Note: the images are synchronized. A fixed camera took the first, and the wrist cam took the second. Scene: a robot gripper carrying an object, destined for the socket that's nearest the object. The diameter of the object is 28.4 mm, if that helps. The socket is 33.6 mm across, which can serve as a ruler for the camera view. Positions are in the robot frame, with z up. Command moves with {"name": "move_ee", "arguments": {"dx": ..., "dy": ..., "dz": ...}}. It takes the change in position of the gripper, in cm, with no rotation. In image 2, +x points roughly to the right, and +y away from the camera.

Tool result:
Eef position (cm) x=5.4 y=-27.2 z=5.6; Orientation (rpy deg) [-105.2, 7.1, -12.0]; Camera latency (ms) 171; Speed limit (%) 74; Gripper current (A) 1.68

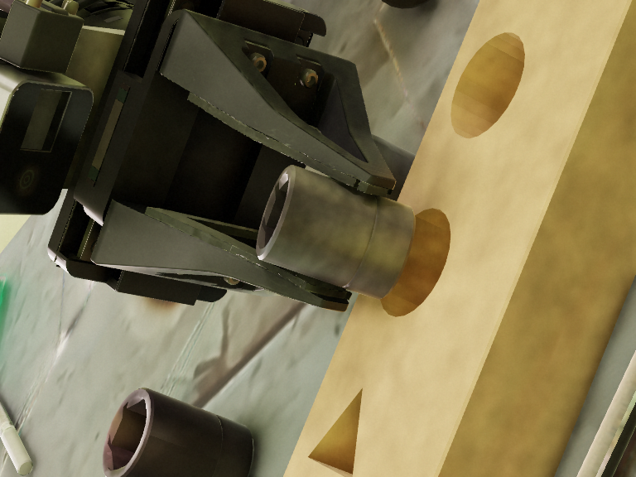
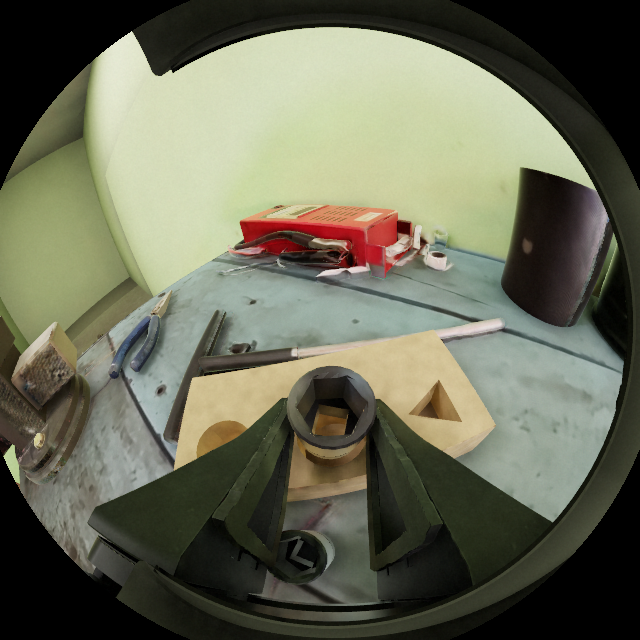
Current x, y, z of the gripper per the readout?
x=5.4 y=-27.2 z=5.6
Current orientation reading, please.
[-105.2, 7.1, -12.0]
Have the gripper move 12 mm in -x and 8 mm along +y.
{"name": "move_ee", "arguments": {"dx": -1.2, "dy": 0.8, "dz": 0.0}}
